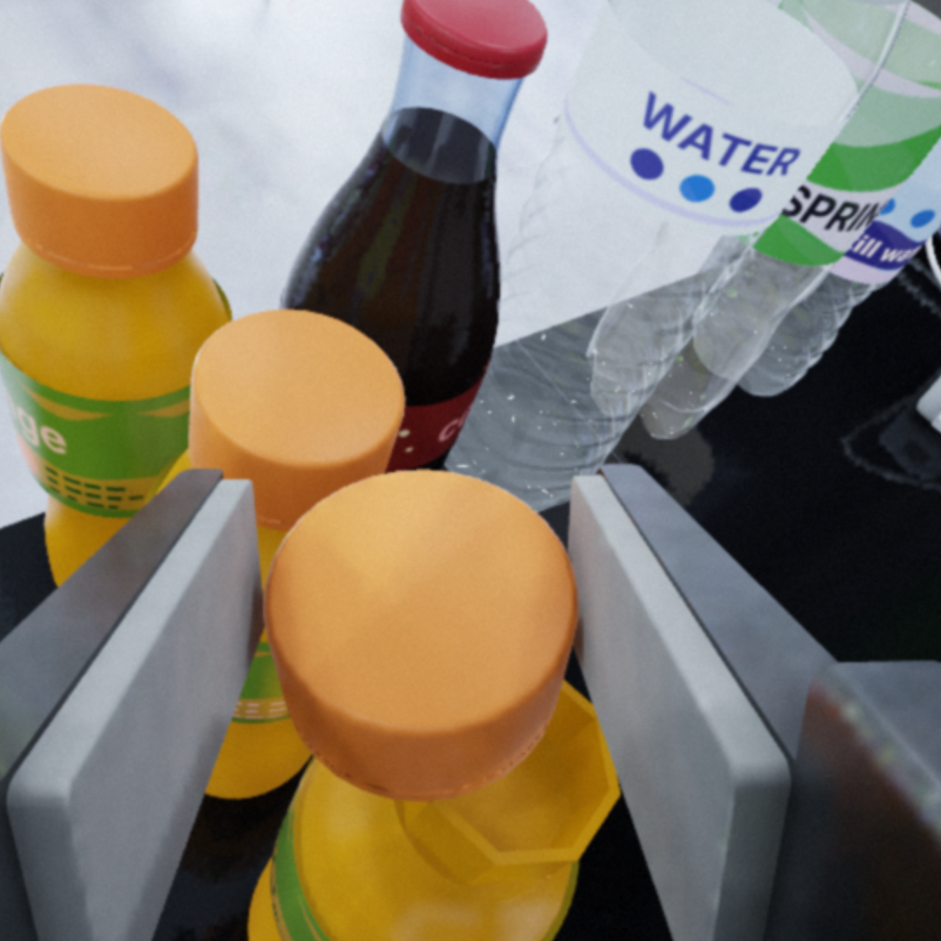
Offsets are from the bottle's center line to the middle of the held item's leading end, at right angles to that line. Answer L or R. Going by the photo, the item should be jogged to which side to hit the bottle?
R
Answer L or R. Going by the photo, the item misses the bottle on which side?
L
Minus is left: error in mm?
-15.2 mm
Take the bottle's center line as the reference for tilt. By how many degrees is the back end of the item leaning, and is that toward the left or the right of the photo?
14°, toward the left.
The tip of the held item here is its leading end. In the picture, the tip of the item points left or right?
right
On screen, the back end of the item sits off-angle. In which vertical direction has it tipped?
Up
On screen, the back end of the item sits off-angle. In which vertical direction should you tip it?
Down
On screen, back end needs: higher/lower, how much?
Lower, 4°
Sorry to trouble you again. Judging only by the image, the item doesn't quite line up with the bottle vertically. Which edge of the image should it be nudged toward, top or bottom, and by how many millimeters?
Bottom, 7.0 mm
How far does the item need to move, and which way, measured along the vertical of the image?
7.0 mm toward the bottom
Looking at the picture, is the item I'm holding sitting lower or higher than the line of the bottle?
higher
